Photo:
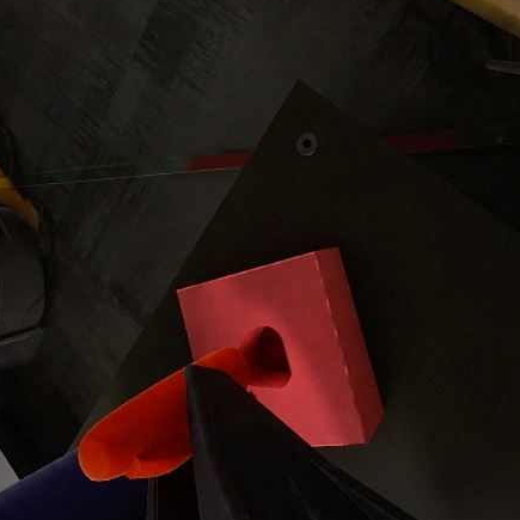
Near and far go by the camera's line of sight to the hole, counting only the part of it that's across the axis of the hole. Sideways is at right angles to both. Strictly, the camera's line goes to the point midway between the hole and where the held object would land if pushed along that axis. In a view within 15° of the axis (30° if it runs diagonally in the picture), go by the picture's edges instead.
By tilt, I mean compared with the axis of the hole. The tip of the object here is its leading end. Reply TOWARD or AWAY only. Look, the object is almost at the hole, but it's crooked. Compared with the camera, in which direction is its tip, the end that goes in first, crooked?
TOWARD
